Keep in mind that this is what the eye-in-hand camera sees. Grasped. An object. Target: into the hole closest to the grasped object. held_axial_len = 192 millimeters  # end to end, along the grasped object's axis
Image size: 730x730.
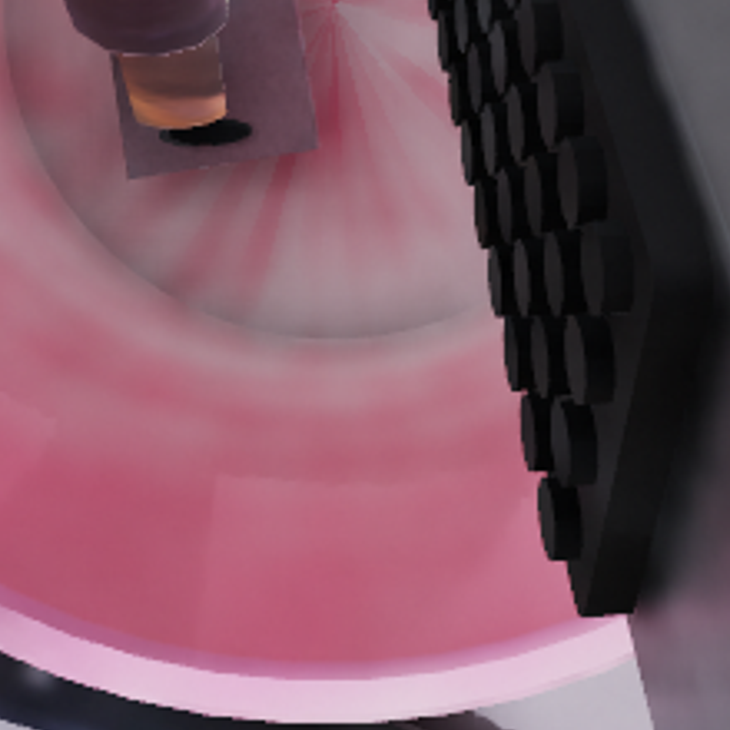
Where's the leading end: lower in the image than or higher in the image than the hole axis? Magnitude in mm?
higher, 1.6 mm
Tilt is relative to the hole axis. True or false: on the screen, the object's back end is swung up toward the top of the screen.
True
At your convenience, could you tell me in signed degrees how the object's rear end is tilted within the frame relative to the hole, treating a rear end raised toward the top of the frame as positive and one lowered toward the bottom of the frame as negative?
+15.3°
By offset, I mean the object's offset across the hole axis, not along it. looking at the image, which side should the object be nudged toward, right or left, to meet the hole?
right
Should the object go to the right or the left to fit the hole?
It should go to the right.
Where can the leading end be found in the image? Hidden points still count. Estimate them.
[183, 122]
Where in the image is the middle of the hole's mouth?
[205, 132]
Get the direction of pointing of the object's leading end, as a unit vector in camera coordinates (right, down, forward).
[-0.04, 0.36, 0.93]
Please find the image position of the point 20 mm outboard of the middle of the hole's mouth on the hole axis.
[194, 134]
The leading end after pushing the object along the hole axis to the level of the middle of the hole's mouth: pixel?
[188, 122]
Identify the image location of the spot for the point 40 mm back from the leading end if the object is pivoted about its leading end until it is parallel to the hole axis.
[155, 125]
